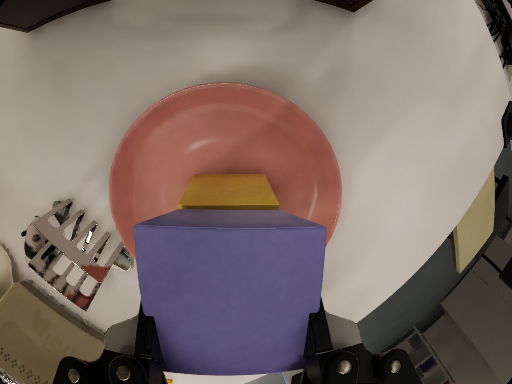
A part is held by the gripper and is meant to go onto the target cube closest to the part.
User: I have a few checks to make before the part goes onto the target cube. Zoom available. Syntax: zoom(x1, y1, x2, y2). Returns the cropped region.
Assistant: zoom(150, 104, 430, 384)
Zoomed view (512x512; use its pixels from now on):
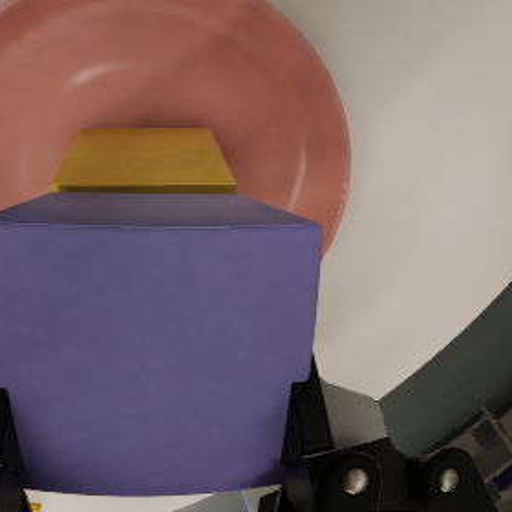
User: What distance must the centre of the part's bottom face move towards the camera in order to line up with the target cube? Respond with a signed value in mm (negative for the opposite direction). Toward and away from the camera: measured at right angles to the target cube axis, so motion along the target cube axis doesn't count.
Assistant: -0.8
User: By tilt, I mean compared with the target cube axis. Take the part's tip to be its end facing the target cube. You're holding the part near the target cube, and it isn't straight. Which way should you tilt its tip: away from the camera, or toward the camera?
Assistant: toward
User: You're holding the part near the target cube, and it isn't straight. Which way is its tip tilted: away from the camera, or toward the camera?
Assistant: away
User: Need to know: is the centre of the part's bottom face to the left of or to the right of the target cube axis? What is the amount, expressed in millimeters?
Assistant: 0.4 mm right
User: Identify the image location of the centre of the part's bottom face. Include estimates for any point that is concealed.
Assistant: (146, 286)
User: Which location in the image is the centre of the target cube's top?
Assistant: (144, 264)
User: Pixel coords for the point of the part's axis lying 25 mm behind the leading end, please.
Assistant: (146, 316)
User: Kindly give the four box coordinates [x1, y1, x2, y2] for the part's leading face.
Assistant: [50, 191, 241, 364]
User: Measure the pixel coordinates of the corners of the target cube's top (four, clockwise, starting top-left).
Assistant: (48, 184), (238, 183), (223, 323), (70, 325)
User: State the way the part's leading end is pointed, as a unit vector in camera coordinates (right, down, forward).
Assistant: [-0.12, 0.00, 0.99]
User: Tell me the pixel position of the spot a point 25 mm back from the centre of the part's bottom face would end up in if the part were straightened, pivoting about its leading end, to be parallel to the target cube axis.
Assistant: (147, 344)
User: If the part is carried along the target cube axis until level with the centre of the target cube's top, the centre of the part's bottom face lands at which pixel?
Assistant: (145, 262)
